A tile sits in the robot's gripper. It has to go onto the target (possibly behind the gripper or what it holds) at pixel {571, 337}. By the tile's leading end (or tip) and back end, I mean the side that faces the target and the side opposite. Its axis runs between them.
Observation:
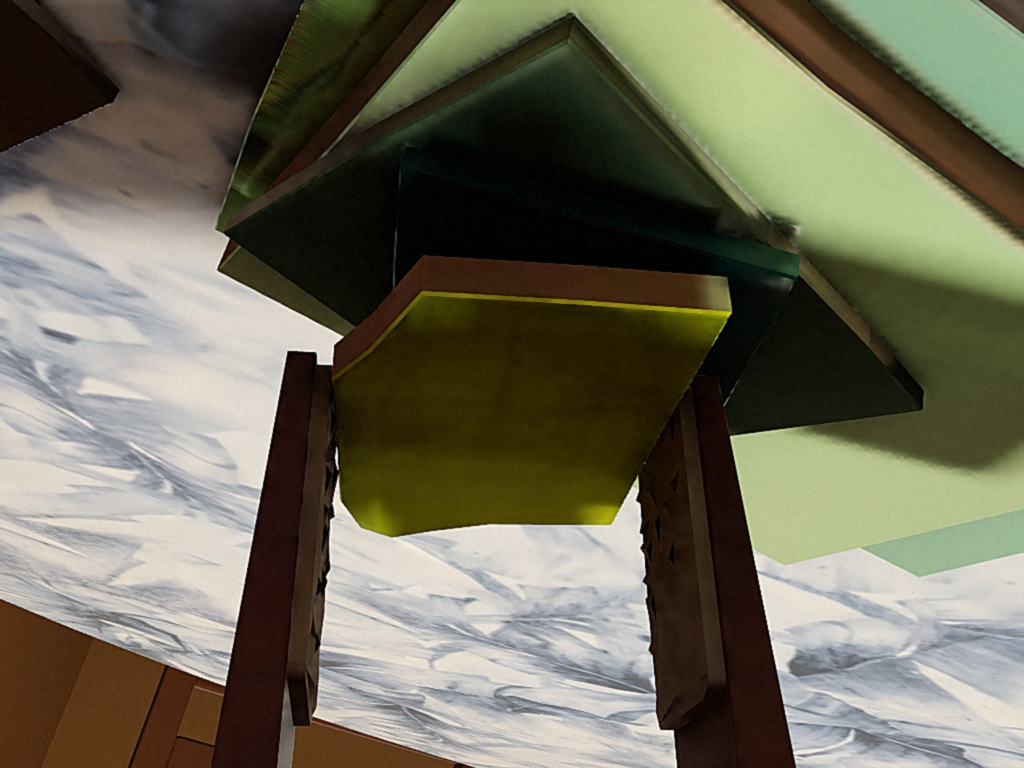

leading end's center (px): (496, 413)
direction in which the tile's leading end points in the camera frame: [-0.02, -0.87, 0.50]
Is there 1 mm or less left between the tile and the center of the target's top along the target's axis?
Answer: no
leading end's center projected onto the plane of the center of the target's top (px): (515, 336)
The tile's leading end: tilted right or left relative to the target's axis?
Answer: left
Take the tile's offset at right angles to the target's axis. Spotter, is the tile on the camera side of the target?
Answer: No
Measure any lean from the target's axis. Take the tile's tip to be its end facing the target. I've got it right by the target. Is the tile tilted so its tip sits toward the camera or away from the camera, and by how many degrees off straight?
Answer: Tip away from the camera, 3.5°
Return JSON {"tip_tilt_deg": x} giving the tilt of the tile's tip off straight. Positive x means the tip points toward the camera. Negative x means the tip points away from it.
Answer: {"tip_tilt_deg": -3.5}
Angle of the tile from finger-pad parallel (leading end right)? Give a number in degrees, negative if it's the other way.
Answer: -0.2
